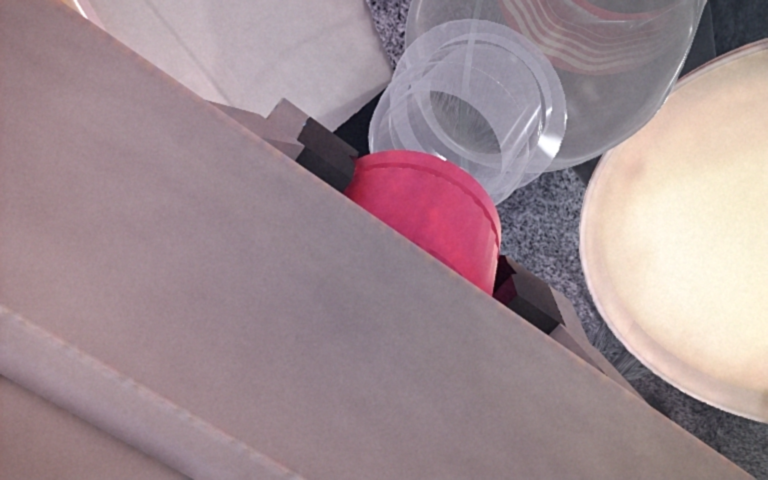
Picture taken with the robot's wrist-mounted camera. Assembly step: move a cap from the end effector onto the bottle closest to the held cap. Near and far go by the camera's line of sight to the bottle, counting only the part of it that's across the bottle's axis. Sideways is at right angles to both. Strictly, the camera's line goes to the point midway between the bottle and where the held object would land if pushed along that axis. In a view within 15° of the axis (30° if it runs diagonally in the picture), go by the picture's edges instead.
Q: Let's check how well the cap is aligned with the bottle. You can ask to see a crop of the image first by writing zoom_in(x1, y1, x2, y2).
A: zoom_in(180, 0, 610, 430)
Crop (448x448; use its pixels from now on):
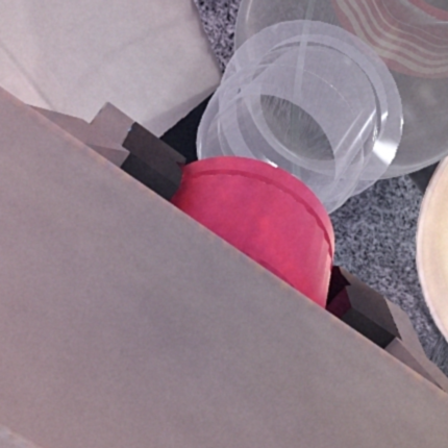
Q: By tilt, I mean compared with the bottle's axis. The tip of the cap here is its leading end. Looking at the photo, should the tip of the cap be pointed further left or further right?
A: It should be pointed further right.
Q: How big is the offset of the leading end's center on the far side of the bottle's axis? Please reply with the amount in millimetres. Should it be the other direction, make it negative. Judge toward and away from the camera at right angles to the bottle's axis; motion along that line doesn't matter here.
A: 12.6
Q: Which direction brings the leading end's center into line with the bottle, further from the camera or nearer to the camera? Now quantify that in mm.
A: Nearer, 12.6 mm
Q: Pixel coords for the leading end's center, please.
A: (238, 239)
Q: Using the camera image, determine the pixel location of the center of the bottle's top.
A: (268, 160)
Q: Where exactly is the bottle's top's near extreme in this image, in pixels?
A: (315, 102)
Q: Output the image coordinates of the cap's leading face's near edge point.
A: (291, 174)
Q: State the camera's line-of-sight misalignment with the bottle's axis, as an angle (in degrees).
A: 34 deg
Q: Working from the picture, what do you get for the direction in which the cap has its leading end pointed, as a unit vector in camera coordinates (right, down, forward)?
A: [0.20, -0.60, 0.77]
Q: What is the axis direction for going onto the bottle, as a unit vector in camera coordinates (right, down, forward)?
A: [0.43, -0.52, 0.74]
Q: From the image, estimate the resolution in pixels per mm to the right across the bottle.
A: 6.4
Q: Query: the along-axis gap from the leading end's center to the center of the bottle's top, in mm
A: 4.4 mm
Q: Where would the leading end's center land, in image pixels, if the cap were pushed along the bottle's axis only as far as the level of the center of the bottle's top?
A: (248, 226)
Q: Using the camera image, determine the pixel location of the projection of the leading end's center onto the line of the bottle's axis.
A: (257, 173)
